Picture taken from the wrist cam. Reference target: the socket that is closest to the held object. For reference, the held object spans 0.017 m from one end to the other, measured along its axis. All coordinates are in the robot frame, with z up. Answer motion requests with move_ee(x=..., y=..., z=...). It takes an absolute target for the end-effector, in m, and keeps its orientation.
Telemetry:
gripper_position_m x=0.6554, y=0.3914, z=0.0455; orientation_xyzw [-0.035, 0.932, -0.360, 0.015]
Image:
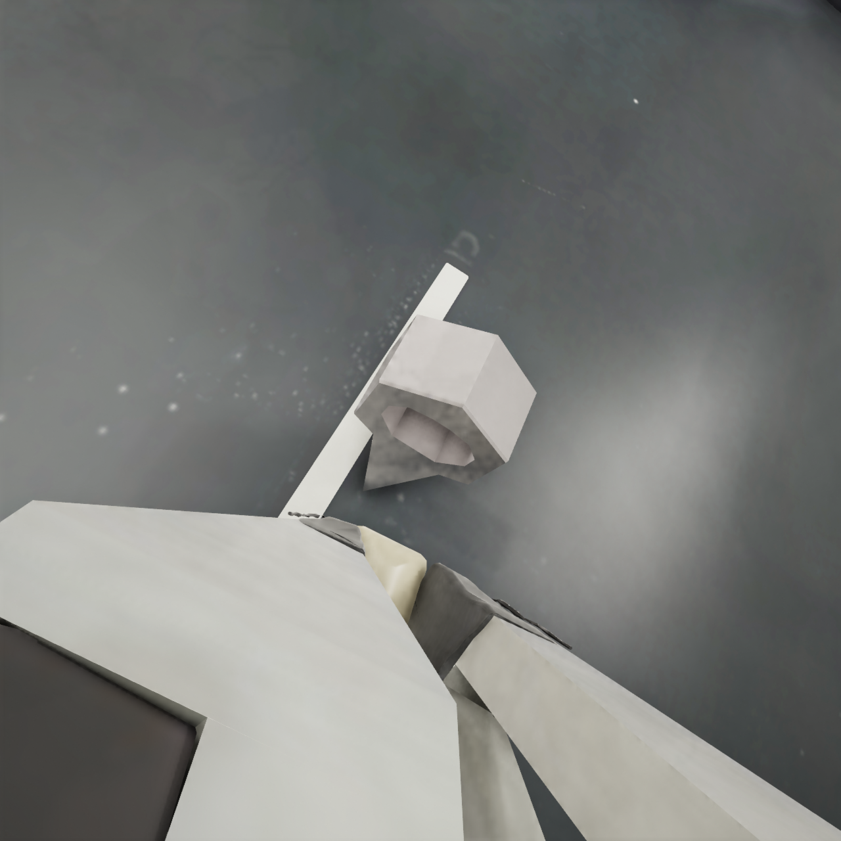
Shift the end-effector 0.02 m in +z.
move_ee(x=0.6554, y=0.3914, z=0.0655)
